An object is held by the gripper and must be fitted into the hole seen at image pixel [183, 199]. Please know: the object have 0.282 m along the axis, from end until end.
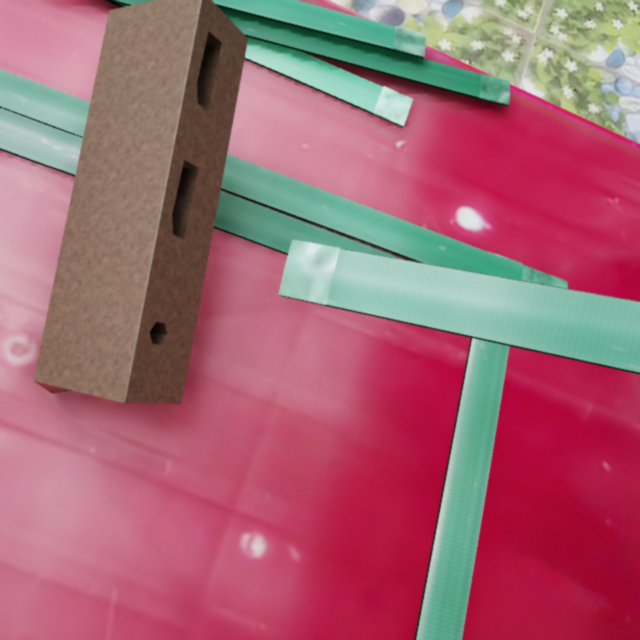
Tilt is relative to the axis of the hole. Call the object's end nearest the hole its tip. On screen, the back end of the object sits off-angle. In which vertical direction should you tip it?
Up

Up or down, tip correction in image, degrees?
Down 7°

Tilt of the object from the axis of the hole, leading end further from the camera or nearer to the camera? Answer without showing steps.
Nearer

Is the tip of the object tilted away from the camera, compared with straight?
No

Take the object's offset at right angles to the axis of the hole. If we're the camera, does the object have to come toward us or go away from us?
toward us

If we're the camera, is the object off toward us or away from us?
away from us
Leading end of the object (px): [285, 267]
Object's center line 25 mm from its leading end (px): [373, 284]
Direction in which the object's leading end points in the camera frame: [-0.92, -0.21, 0.33]
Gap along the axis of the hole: 27 mm
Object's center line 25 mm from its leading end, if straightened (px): [371, 273]
